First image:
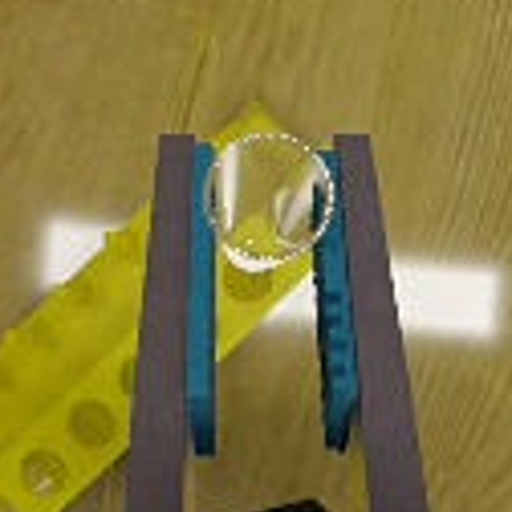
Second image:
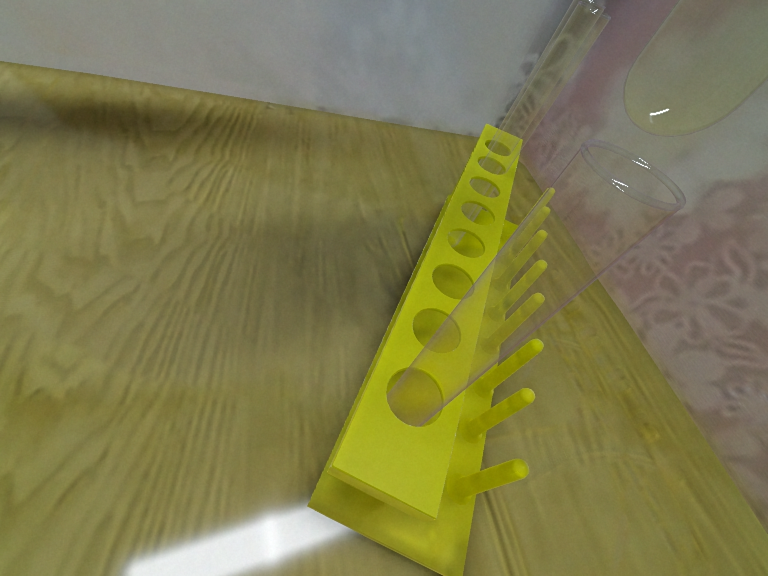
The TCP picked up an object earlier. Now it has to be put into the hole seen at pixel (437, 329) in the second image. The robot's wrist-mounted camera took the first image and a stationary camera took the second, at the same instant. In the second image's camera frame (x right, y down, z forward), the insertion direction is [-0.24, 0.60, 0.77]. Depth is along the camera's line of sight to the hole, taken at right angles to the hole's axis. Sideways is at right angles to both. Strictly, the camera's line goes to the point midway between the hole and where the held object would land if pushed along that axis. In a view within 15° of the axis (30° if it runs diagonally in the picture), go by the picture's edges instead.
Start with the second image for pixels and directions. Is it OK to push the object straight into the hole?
No. Shift the object 9.7 mm to the left and 5.9 mm away from the viewer. Then slide it straight in.

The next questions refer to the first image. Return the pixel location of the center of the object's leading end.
[253, 243]

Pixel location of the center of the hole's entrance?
[248, 277]

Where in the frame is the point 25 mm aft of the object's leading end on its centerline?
[254, 240]

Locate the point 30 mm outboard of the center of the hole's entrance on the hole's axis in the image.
[249, 277]

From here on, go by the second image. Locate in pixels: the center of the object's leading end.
[643, 129]

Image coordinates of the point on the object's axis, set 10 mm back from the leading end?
[692, 73]

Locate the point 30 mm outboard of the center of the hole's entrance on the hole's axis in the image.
[467, 287]

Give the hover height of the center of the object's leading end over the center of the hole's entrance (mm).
96.5

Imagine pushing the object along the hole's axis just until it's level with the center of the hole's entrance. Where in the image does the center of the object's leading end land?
[448, 353]

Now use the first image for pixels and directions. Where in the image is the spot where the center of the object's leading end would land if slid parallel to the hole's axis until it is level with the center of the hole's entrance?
[249, 251]
